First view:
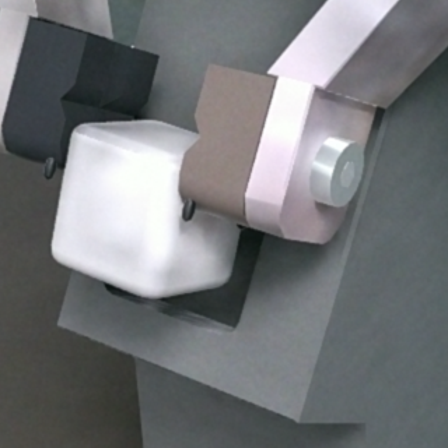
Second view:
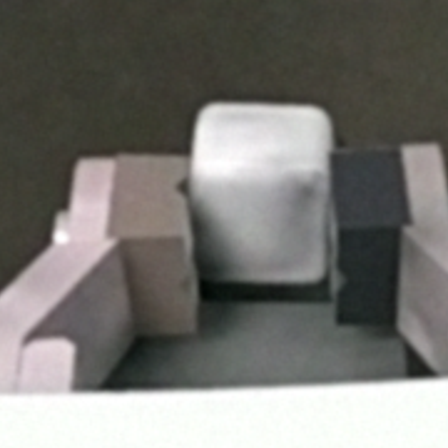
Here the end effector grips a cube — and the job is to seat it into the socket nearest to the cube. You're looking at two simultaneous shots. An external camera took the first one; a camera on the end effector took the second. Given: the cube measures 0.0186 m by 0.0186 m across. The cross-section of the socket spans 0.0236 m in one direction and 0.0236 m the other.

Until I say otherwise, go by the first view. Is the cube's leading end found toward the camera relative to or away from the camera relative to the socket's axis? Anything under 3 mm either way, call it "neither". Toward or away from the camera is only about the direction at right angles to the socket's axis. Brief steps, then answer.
The first view: leading end at [194, 201], socket at [187, 230]
The second view: leading end at [259, 248], socket at [272, 243]
Let g be the gap along the axis, d the offset away from the first view's camera, and s the offset downward in the first view
s ≈ -4.1 mm
In the first view it looks -0.3 mm out along the axis: 0.56 g + 0.83 d + 0.01 s = -0.3
In the second view it looks -1.7 mm across the axis (right is positive): 0.98 d - 0.17 s = -1.7
Solving: g = 3.2 mm, d = -2.4 mm
=> neither
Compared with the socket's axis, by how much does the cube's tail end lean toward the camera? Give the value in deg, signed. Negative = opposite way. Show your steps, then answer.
Leading end at [194, 201]
10 mm back along its center line: [148, 206]
If it were straight, that would be at [151, 193]
The difference has a component of 1.4 px away from the camera
At about 6.33 px/mm, that's 1.4 / 6.33 = 0.2 mm
Its tail end leans asin(0.2 / 10) = 1° that way, so its leading end points toward the camera
=> -1
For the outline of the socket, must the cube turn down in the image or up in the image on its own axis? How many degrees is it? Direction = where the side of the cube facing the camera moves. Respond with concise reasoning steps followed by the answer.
Across its leading end, its midline runs from [181, 266] to [208, 134]
Matched to the socket, that would run from [183, 267] to [206, 134]
So it's rolled about 2° down in the image
=> 2° up
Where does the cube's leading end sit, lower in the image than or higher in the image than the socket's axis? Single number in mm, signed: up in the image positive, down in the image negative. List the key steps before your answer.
Leading end at [194, 201], socket at [187, 230]
Gap along the axis ≈ 3.2 mm
Pushed straight in, it lands at [207, 203]
Its miss has a component of 30.1 px up in the image
Scale that way ≈ 7.41 px/mm
Offset = 30.1 / 7.41 = 4.1 mm
=> 4.1
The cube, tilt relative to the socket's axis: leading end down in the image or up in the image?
up
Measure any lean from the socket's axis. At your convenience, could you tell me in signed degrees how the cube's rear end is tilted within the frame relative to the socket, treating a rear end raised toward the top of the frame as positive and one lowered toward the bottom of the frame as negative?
-10°
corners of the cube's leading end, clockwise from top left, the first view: [155, 117], [263, 152], [234, 287], [131, 246]
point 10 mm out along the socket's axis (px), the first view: [145, 224]
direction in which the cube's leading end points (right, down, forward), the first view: [0.64, -0.12, 0.76]
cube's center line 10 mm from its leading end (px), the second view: [262, 188]
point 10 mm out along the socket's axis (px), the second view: [275, 192]
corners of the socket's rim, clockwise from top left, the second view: [193, 186], [349, 189], [359, 304], [187, 301]
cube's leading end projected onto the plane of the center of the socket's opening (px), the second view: [259, 264]
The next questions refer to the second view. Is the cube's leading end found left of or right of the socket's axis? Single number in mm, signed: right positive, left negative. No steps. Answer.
-1.8
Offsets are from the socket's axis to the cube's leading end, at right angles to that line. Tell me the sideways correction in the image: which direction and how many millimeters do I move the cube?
Right, 1.8 mm
